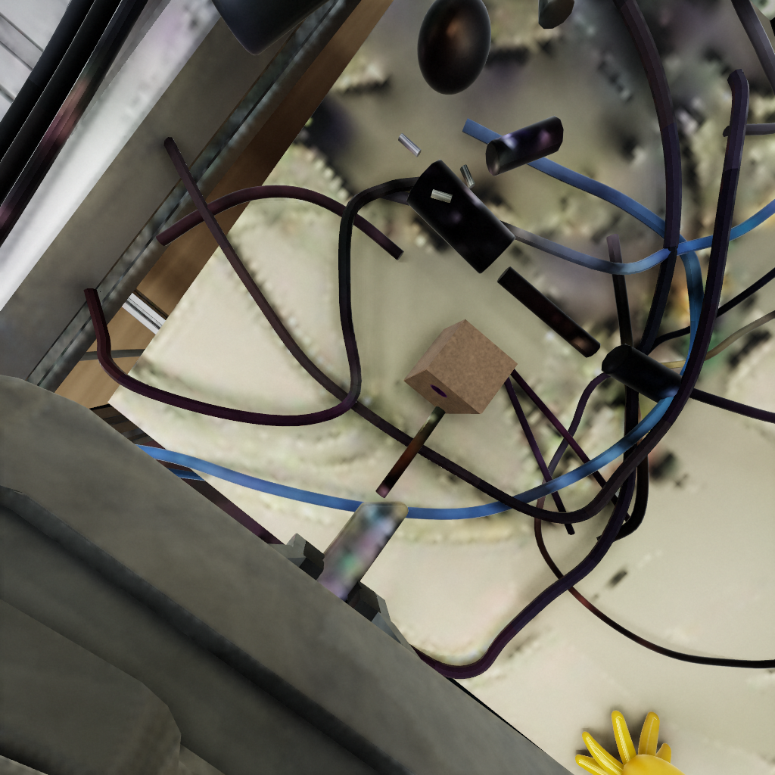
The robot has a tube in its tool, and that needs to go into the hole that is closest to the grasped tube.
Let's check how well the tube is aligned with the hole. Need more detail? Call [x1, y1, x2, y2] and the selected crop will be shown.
[370, 350, 480, 460]
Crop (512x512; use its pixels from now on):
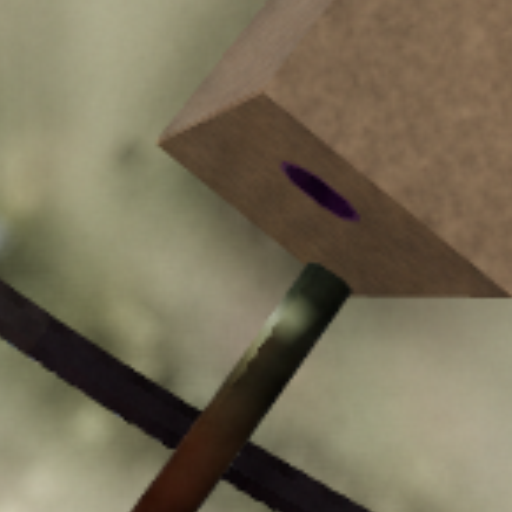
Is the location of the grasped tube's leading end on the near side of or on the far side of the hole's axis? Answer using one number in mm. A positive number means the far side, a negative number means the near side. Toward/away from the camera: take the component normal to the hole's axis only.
+3
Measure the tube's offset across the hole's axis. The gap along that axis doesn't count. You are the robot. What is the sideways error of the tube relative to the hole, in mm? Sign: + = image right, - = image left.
+6 mm
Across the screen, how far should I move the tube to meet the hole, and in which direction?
6 mm to the left
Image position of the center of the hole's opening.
x=319, y=192
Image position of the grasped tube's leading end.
x=331, y=276
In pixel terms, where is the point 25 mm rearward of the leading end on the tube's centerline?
x=174, y=484
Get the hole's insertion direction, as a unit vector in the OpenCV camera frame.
[0.61, -0.77, 0.16]
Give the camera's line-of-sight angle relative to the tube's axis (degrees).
78°
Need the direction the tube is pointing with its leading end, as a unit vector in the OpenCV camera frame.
[0.62, -0.77, 0.16]
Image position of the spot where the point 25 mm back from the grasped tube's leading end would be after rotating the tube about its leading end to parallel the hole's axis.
x=174, y=484
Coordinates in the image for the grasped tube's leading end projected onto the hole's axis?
x=286, y=235
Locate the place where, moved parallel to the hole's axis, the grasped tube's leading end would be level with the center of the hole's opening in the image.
x=364, y=233
